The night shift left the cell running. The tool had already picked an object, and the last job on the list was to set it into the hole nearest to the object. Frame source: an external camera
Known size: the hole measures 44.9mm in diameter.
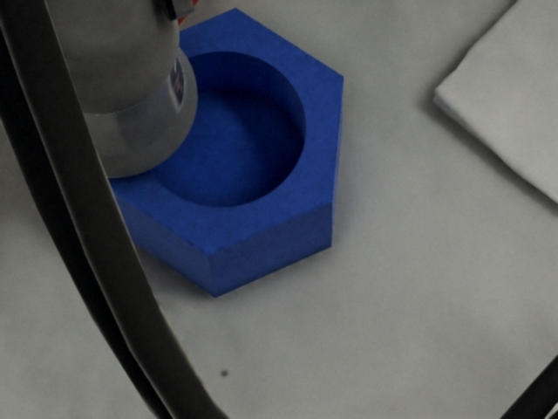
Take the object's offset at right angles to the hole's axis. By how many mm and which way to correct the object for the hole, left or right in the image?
26.5 mm right
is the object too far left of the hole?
yes
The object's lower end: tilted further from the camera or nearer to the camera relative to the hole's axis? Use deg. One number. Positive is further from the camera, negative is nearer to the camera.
4.3
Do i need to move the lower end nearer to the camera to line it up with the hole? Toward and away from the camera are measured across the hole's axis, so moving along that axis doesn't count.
Yes
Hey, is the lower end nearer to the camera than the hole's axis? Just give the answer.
No
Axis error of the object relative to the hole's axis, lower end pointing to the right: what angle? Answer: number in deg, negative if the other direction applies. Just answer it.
-0.4
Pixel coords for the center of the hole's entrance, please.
(221, 128)
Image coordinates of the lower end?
(114, 99)
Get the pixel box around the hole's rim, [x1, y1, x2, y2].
[138, 51, 306, 207]
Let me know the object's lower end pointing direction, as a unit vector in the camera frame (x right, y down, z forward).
[0.00, 0.27, 0.96]
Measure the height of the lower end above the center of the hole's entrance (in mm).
3.9 mm
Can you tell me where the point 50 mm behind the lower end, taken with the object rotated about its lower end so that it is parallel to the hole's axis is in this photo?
(92, 17)
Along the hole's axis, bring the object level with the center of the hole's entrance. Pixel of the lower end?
(116, 105)
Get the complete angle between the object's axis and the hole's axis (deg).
4.3°
